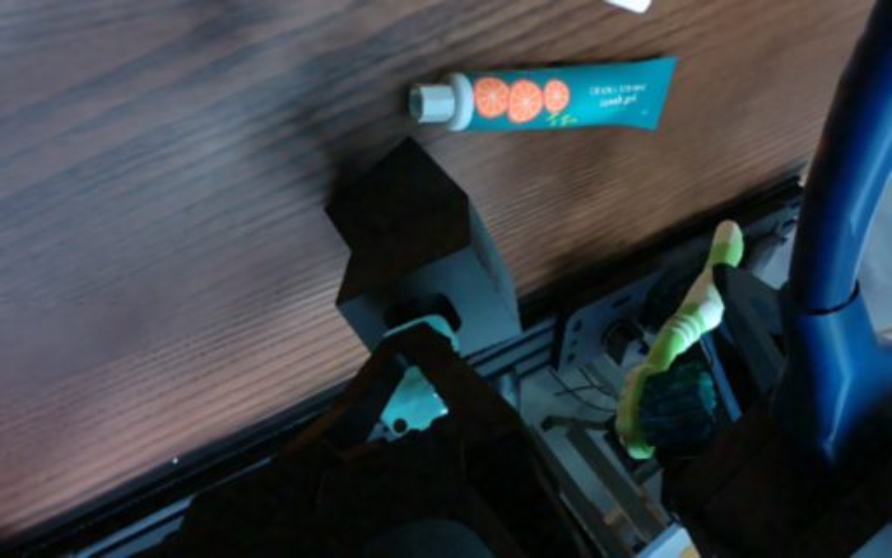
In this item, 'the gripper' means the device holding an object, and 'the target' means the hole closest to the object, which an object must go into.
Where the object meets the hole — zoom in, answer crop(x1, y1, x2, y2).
crop(340, 260, 530, 450)
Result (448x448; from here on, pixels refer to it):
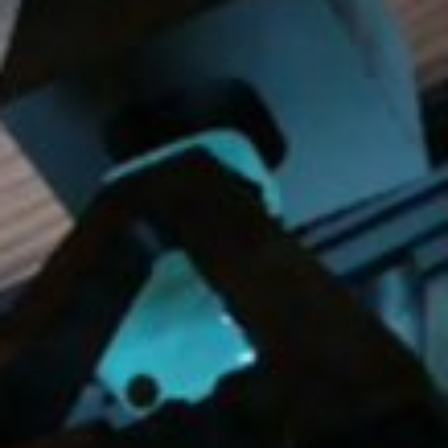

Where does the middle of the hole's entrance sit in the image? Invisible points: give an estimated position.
(196, 146)

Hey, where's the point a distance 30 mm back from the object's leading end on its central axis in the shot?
(184, 328)

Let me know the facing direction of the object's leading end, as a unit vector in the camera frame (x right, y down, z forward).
[0.00, -0.52, 0.86]

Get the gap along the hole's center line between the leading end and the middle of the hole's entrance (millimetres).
2 mm

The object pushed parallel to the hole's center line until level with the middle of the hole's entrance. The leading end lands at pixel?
(193, 172)

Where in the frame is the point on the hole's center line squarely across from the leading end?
(196, 153)

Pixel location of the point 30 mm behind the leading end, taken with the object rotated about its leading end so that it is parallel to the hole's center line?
(181, 329)

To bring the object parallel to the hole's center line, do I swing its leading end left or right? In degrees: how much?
right, 1 degree

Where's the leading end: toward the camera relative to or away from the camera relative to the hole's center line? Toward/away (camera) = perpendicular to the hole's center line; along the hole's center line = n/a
away

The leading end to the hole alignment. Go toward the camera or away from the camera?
toward
